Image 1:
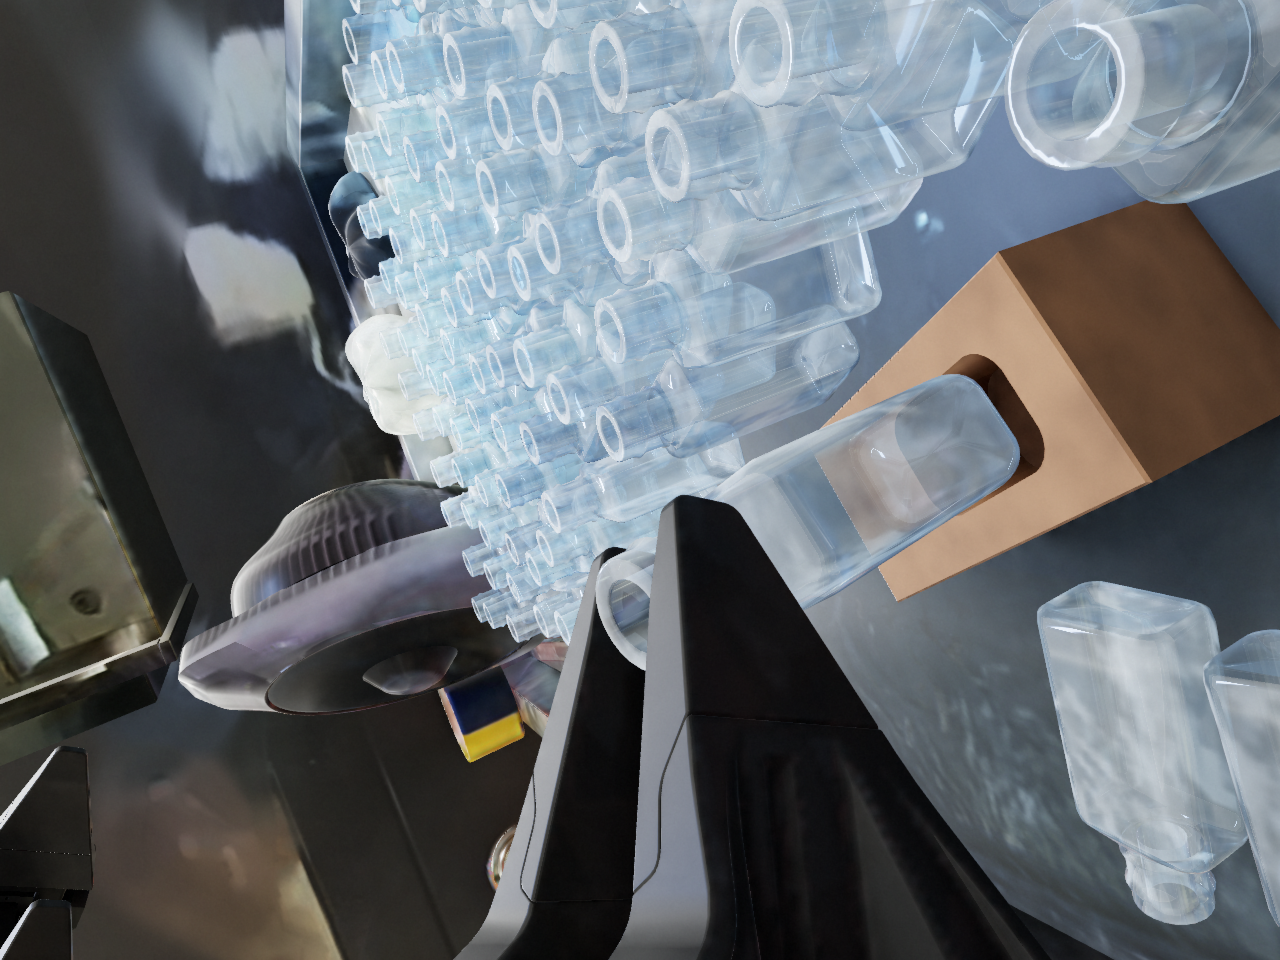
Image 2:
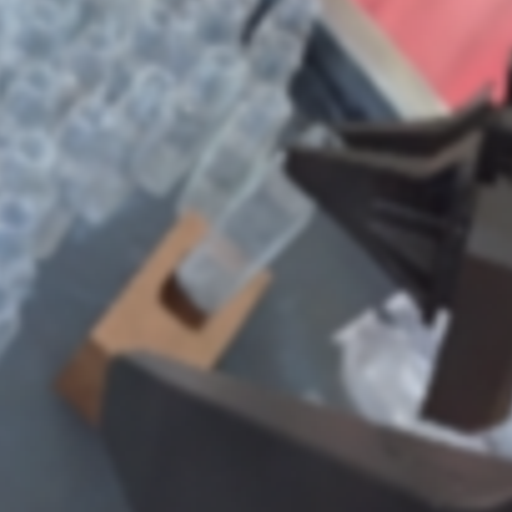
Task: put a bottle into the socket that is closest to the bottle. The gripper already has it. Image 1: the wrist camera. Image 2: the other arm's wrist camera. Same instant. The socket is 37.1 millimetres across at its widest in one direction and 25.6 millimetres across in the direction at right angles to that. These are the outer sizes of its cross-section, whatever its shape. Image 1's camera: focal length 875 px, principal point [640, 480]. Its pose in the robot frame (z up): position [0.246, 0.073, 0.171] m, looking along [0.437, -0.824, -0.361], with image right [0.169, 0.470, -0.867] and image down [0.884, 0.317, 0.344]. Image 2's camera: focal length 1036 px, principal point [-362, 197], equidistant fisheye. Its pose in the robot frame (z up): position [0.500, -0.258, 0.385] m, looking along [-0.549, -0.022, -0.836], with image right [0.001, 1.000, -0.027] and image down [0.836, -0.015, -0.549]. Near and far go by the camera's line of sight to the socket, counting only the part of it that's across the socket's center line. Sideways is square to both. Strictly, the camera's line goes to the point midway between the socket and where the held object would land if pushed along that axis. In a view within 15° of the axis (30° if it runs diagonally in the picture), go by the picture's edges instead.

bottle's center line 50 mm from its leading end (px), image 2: [280, 200]
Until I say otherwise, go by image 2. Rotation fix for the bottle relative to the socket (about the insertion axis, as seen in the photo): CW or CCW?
CCW
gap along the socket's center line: 7.1 mm
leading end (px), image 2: [203, 280]
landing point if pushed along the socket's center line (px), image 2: [196, 289]
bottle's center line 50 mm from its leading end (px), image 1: [774, 540]
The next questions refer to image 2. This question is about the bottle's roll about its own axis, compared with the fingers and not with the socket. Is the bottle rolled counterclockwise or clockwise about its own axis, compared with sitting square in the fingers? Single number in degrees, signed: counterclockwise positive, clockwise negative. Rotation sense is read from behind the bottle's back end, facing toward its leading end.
1
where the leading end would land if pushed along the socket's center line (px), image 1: [960, 440]
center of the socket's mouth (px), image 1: [962, 439]
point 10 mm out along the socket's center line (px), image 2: [207, 276]
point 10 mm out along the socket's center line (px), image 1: [924, 456]
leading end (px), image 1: [934, 451]
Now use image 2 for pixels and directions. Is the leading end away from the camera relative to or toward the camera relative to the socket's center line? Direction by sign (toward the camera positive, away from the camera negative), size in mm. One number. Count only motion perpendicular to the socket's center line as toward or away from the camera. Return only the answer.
0.4
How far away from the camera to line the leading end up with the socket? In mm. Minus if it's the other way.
0.4
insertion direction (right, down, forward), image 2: [0.03, 0.55, 0.84]
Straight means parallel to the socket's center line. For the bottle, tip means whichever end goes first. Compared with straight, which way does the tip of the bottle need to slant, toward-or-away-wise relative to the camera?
Away from the camera
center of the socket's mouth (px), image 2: [197, 288]
